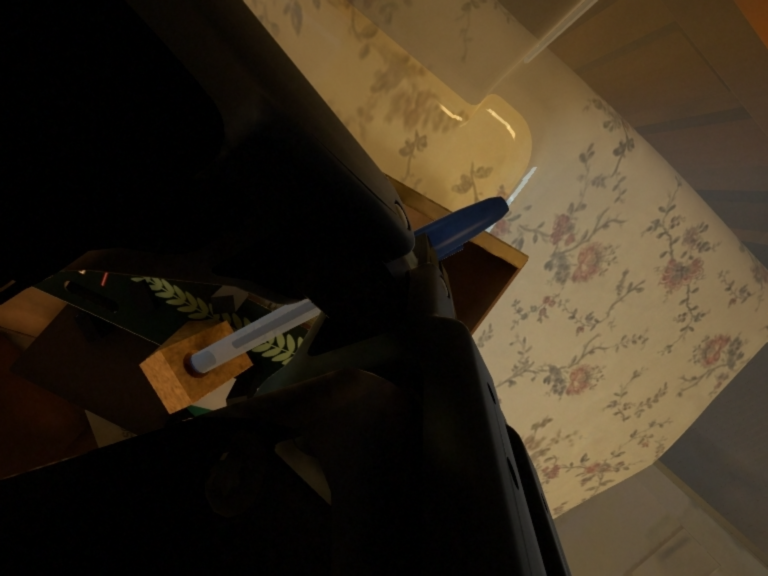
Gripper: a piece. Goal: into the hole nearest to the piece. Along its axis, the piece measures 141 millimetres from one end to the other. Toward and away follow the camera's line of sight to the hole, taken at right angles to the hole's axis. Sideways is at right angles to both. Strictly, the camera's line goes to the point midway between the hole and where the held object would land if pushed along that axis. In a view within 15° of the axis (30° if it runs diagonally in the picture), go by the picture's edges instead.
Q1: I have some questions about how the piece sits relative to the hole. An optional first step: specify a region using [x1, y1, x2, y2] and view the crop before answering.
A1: [150, 320, 260, 430]
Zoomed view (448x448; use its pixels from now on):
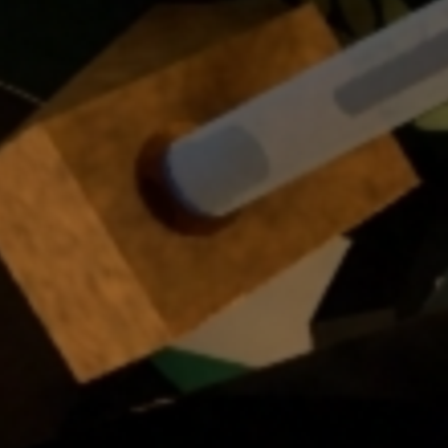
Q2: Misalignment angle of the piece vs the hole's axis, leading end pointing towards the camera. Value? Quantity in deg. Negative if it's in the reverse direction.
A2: 15
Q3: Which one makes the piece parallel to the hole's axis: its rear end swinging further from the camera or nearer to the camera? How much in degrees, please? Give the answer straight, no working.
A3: 15 degrees nearer
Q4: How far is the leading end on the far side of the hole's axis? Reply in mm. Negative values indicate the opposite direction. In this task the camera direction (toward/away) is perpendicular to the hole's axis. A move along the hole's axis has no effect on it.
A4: -2.2
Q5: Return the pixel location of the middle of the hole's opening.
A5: (192, 179)
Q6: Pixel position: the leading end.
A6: (187, 183)
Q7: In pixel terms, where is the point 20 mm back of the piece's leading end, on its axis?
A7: (319, 114)
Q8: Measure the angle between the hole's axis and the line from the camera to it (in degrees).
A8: 26
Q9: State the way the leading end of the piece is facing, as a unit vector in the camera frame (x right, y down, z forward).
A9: [-0.86, 0.43, 0.27]
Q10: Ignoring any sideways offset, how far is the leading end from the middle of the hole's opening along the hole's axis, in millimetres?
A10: 3.1 mm
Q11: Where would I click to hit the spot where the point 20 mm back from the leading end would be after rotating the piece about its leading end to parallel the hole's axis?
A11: (276, 131)
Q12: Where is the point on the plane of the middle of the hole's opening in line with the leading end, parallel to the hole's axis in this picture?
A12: (174, 190)
